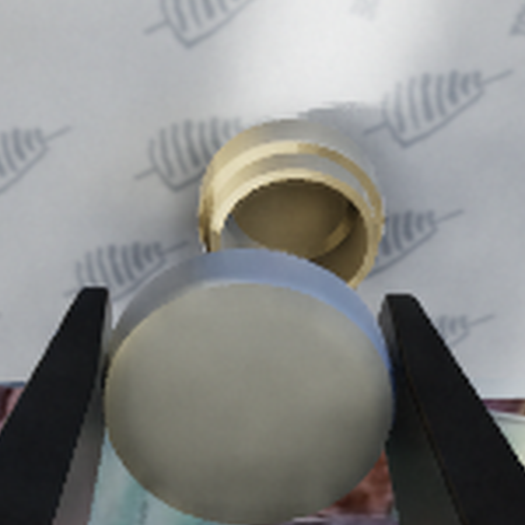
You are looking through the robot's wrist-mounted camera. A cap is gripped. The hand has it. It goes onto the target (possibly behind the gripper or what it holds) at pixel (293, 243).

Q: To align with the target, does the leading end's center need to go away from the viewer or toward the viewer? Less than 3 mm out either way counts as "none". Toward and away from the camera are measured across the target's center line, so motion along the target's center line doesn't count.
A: Away
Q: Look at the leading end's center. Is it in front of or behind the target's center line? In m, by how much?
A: 0.0118 m in front
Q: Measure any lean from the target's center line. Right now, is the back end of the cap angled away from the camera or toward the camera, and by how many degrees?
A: Toward the camera, 5 degrees
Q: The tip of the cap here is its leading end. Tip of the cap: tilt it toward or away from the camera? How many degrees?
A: Toward, 5°
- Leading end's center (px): (246, 371)
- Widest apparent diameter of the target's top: 169 px
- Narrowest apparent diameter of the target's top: 142 px
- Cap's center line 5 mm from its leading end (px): (247, 395)
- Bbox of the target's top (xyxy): [209, 169, 378, 312]
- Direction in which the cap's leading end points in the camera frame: [0.03, -0.29, 0.96]
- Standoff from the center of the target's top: 0.0480 m
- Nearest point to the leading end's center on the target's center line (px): (314, 432)
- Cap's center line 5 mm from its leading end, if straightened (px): (246, 397)
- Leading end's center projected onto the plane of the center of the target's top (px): (244, 194)
